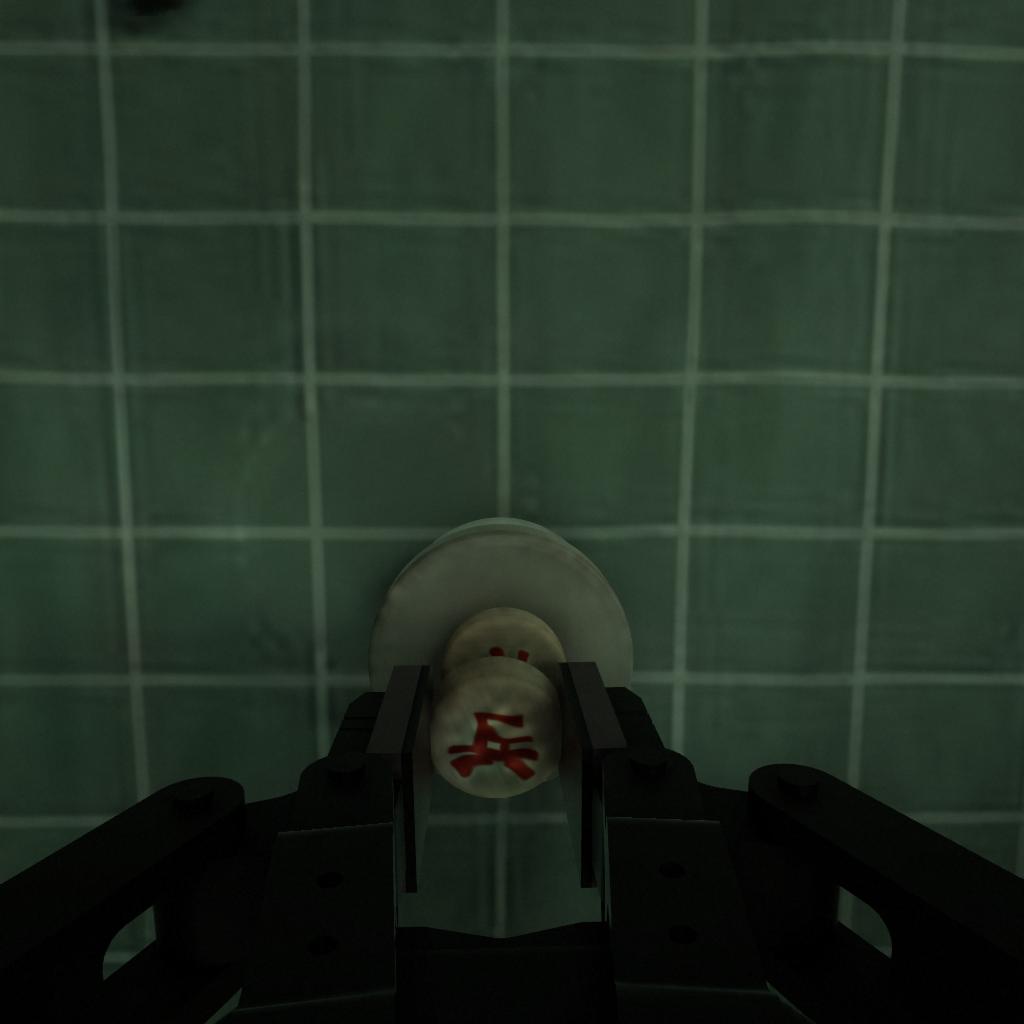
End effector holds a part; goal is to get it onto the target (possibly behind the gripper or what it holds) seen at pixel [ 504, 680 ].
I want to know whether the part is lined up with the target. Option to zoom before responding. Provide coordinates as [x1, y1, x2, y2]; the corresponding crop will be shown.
[360, 580, 620, 840]
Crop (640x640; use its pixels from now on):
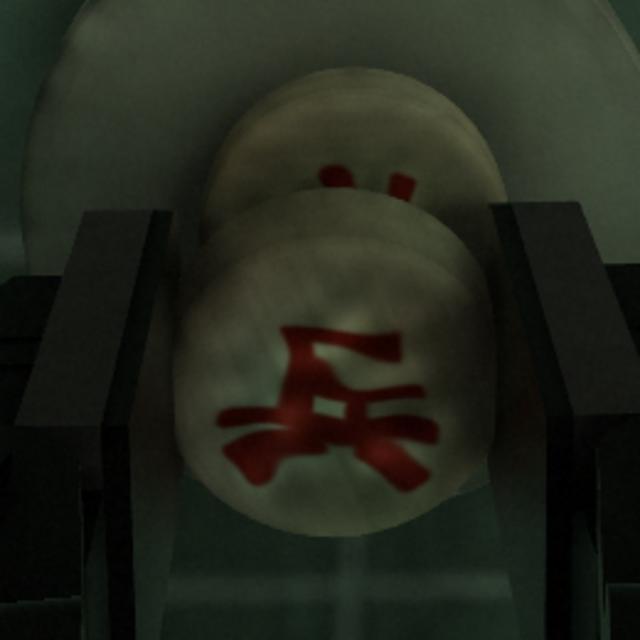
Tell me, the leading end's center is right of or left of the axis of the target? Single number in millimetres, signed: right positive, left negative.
-1.7
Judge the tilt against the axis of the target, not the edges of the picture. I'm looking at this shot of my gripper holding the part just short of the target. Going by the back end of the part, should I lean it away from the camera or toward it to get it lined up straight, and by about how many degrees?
Toward the camera, 11°
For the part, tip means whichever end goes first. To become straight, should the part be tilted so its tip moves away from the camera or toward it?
It should be tilted so its tip moves away from the camera.
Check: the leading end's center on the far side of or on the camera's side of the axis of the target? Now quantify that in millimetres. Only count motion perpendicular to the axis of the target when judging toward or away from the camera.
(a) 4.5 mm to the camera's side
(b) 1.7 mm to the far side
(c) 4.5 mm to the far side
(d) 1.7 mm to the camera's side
c
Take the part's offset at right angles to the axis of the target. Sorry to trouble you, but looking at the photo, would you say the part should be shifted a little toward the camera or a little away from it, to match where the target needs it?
toward
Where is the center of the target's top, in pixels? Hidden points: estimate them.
(355, 247)
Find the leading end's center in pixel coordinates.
(333, 325)
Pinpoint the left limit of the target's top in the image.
(197, 248)
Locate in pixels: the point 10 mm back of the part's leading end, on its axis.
(335, 400)
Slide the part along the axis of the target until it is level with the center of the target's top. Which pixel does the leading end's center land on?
(333, 302)
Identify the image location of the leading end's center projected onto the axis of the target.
(355, 269)
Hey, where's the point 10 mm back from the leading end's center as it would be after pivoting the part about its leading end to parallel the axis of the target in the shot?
(333, 376)
